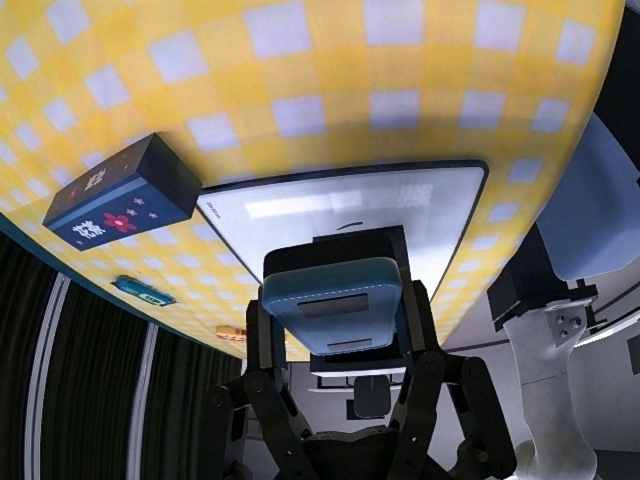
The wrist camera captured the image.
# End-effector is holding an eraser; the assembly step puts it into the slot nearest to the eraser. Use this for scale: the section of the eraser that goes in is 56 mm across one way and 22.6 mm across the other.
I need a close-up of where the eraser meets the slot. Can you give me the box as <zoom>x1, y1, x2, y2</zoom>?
<zoom>250, 180, 450, 380</zoom>
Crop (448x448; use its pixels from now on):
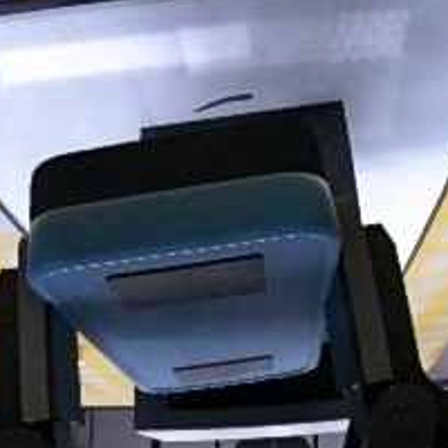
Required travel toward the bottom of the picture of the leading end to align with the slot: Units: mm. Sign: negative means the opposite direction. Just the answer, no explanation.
6.5
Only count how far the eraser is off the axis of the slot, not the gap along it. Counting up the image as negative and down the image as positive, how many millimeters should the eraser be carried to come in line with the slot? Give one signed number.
+6.5 mm
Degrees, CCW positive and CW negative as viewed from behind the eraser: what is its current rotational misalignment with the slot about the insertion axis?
5°
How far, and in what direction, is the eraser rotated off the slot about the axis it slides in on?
5 degrees counterclockwise
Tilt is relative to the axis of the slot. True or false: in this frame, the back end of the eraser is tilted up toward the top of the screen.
True
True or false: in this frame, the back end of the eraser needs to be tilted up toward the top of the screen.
False
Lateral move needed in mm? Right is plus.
8.1 mm
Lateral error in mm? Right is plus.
-8.1 mm
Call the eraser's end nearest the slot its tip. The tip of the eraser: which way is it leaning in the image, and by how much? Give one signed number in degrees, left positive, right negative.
5°
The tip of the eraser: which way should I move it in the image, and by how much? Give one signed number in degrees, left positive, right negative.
-5°
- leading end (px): (226, 352)
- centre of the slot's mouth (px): (253, 371)
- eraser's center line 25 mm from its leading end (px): (219, 331)
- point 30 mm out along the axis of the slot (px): (239, 352)
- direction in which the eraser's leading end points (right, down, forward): [0.18, 0.54, 0.82]
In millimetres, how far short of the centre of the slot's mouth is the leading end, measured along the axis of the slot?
Can't tell exactly from nearly end-on: probably 0 to 15 mm. A look from the side would help.
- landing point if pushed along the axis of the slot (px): (228, 354)
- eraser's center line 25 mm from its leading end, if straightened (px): (212, 334)
